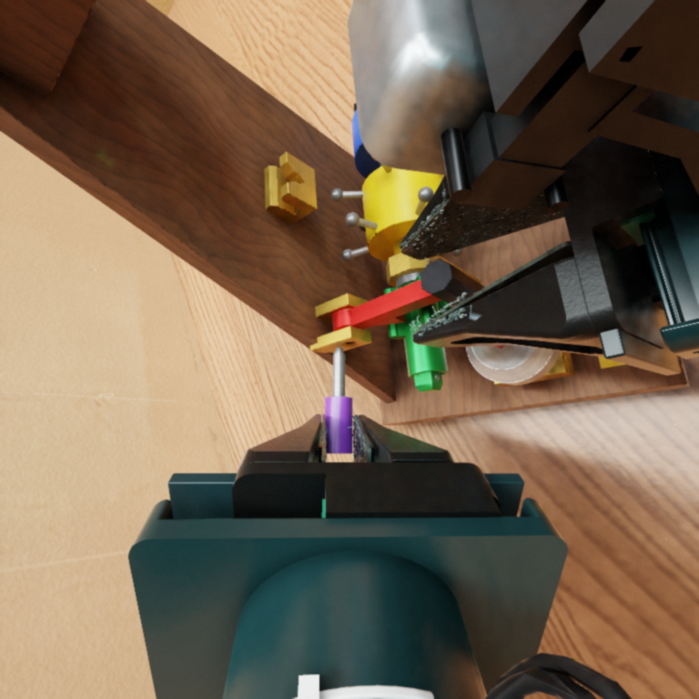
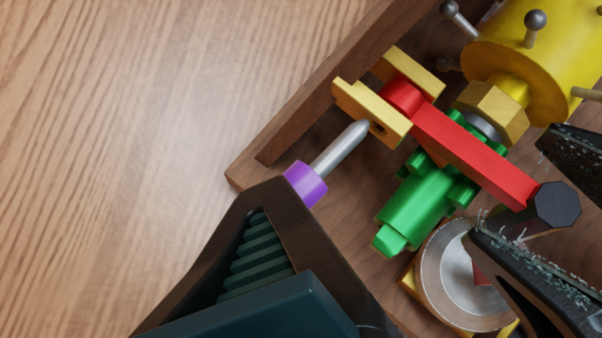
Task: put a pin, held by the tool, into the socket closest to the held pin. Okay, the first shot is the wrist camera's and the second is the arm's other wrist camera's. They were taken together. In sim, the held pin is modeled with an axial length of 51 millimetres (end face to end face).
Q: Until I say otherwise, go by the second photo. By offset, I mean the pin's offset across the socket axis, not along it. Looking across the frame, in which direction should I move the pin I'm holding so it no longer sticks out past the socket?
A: To the right.
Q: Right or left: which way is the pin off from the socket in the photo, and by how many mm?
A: Left, 4.2 mm
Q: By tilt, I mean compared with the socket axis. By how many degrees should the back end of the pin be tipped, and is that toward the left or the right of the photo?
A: 4.5°, toward the right.
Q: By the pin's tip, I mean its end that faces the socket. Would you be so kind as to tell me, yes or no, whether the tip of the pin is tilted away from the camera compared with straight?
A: Yes
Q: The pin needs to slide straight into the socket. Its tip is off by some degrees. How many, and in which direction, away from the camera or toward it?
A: 2.4 degrees, away from the camera.
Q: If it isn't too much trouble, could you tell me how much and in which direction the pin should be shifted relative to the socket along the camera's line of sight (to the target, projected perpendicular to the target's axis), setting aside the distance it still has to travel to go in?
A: 3.0 mm away from the camera
